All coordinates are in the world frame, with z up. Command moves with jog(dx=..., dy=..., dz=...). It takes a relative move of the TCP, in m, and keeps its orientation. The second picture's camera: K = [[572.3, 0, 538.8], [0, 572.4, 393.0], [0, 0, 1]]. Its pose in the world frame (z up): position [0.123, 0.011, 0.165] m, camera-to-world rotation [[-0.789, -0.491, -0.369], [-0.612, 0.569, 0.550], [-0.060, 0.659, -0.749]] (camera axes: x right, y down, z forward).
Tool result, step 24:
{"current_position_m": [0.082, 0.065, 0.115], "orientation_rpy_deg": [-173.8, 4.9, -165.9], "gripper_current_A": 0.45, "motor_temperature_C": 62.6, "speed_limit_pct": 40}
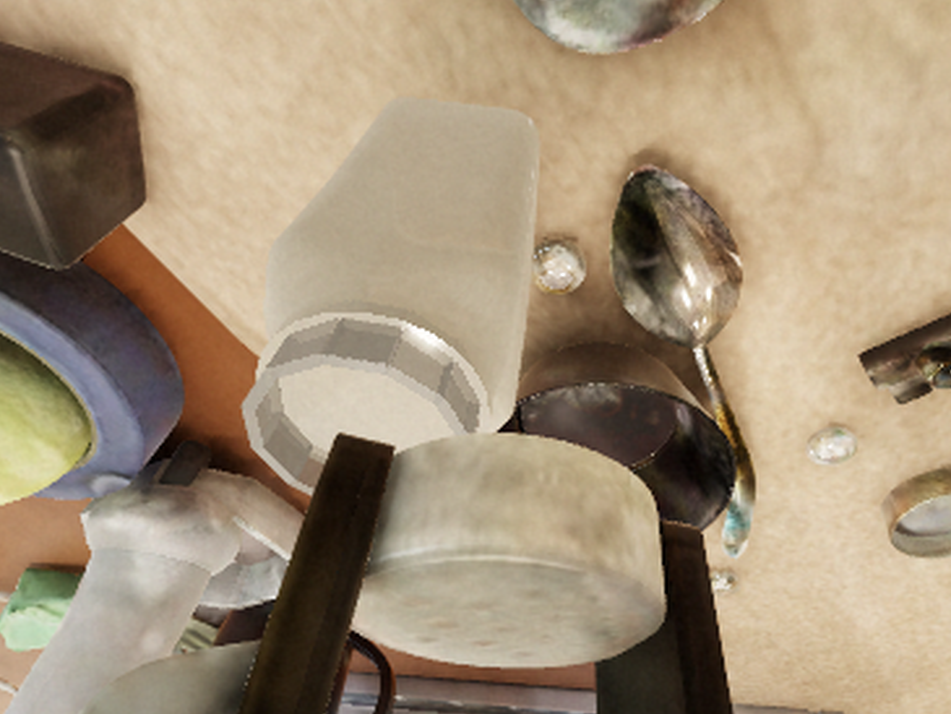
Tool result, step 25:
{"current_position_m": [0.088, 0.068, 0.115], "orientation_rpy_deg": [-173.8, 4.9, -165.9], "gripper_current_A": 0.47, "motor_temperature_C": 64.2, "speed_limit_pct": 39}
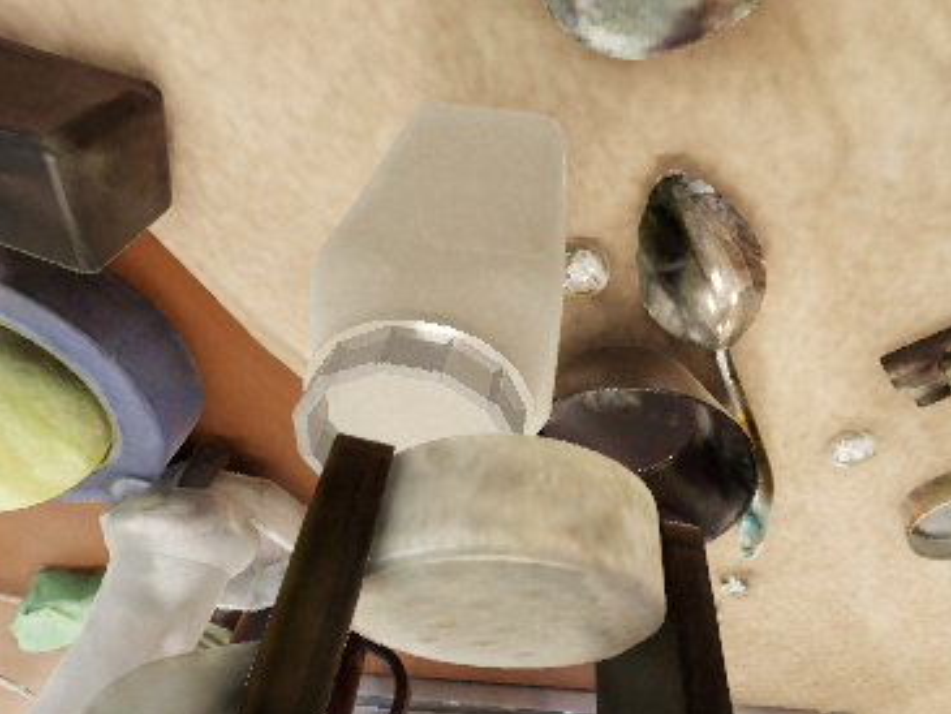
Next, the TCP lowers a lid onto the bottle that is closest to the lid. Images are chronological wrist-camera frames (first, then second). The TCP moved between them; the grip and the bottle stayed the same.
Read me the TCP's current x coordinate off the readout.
0.088 m
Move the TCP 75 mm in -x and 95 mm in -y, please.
jog(dx=-0.075, dy=-0.095, dz=0.000)
